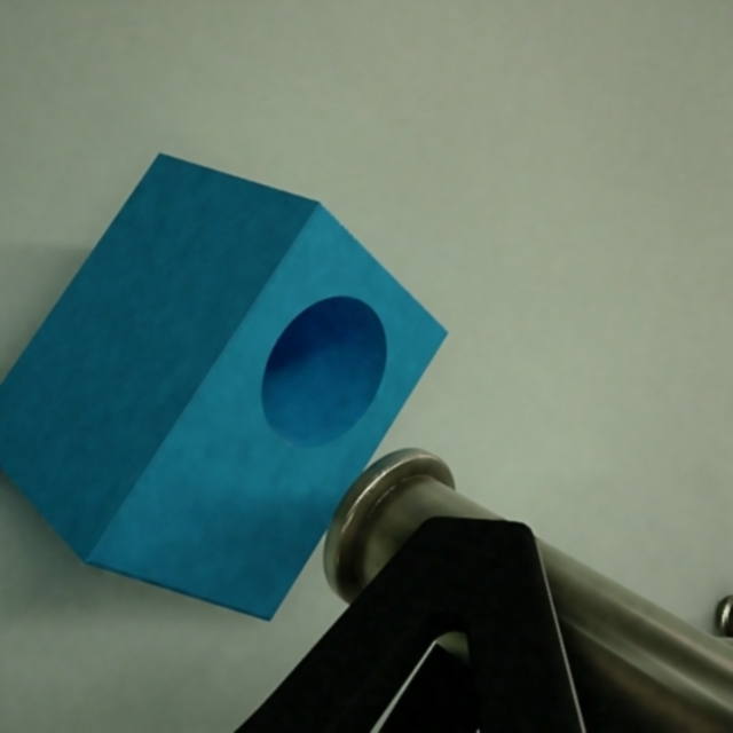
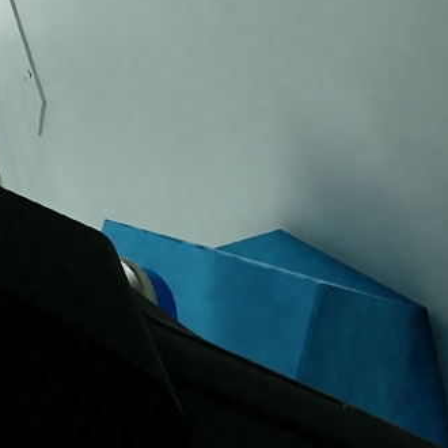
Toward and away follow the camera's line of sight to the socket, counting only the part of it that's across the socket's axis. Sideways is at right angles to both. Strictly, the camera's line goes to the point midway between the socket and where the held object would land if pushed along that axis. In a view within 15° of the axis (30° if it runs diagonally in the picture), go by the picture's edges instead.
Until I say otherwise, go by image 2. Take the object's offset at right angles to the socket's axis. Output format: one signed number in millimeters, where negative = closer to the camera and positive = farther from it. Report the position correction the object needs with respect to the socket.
17
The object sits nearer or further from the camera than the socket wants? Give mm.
Nearer, 17 mm.
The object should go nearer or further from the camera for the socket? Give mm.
Further, 17 mm.
